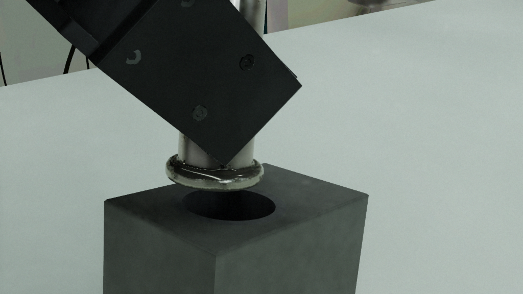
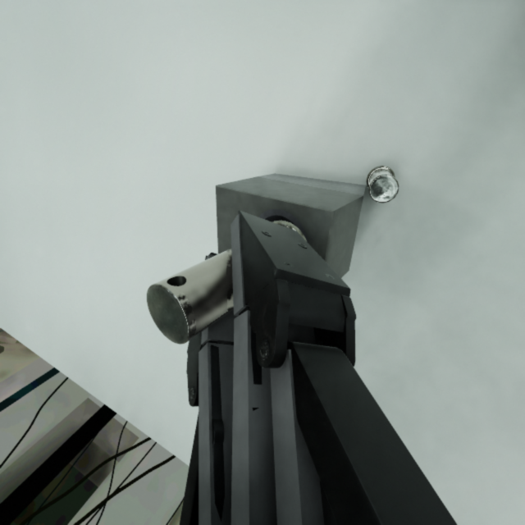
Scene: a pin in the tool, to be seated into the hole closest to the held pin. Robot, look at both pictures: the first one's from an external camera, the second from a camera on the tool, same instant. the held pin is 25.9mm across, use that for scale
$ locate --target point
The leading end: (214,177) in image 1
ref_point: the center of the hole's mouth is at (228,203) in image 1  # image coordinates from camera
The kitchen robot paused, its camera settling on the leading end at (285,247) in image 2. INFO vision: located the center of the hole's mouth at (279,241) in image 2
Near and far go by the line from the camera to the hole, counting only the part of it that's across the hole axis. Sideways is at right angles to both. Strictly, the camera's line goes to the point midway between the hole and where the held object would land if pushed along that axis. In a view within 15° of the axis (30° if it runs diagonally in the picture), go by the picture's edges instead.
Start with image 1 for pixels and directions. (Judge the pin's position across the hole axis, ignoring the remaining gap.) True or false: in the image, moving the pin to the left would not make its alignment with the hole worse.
False
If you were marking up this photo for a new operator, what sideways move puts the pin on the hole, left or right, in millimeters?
Right, 4.5 mm
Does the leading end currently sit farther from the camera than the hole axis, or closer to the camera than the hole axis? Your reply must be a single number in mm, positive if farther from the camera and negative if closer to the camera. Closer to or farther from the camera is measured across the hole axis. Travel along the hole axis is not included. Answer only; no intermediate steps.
-9.2
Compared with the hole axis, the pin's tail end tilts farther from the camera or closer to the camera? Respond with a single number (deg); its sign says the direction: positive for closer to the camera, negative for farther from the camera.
0
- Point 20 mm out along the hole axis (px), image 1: (233,135)
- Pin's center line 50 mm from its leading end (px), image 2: (203,294)
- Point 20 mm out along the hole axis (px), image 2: (254,254)
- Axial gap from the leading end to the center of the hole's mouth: 10.2 mm
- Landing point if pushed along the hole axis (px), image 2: (296,241)
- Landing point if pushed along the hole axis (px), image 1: (212,213)
